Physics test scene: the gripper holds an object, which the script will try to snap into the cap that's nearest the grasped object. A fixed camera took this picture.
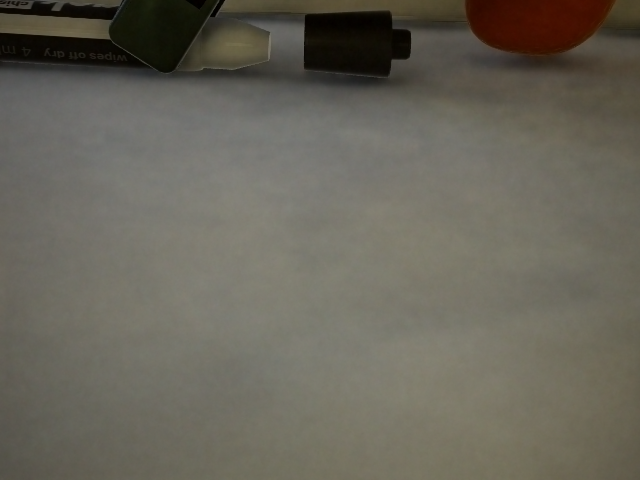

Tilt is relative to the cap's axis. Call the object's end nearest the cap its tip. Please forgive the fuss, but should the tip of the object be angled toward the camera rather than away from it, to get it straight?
No
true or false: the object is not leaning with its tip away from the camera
true
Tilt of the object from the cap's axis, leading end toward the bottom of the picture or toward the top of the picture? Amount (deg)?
Down, 2.2°
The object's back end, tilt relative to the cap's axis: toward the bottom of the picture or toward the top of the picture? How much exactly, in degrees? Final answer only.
Up, 2.2°
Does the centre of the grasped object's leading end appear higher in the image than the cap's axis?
No
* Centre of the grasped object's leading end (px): (269, 46)
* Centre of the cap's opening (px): (304, 42)
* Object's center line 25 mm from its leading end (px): (182, 40)
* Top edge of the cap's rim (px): (305, 15)
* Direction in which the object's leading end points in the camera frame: [1.00, 0.07, -0.04]
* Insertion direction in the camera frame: [1.00, 0.02, 0.03]
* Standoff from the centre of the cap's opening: 9.7 mm
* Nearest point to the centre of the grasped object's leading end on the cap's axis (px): (269, 41)
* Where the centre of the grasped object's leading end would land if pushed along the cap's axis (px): (304, 47)
